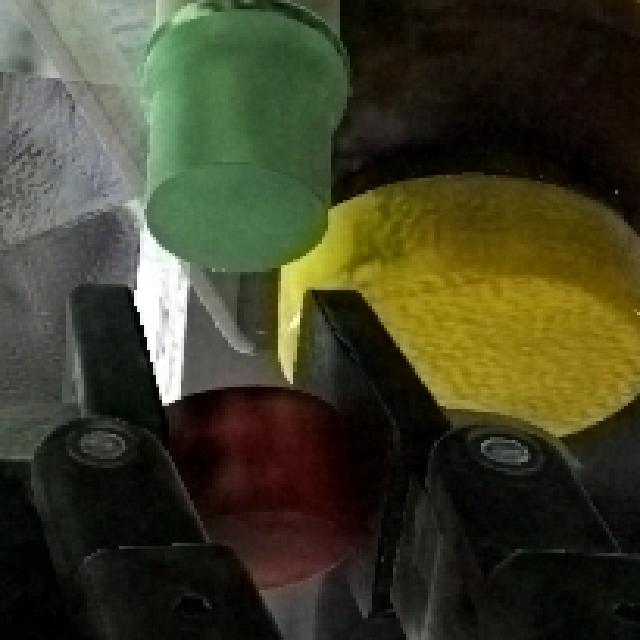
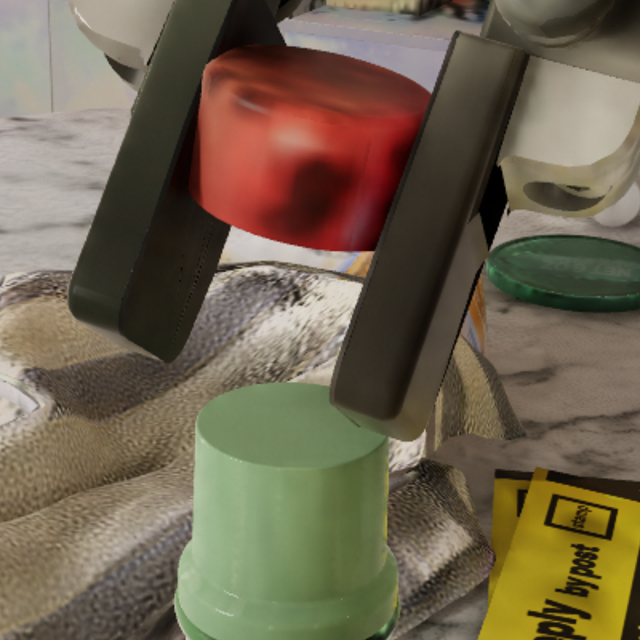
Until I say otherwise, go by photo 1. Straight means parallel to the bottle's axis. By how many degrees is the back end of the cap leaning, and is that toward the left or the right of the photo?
10°, toward the right.
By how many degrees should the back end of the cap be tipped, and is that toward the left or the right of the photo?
10°, toward the left.
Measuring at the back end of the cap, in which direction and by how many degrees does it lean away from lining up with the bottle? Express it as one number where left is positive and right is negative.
-10°
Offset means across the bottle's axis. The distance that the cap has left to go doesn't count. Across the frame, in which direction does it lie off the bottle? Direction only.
right
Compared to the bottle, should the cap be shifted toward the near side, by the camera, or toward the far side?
Toward the near side, 4 mm.
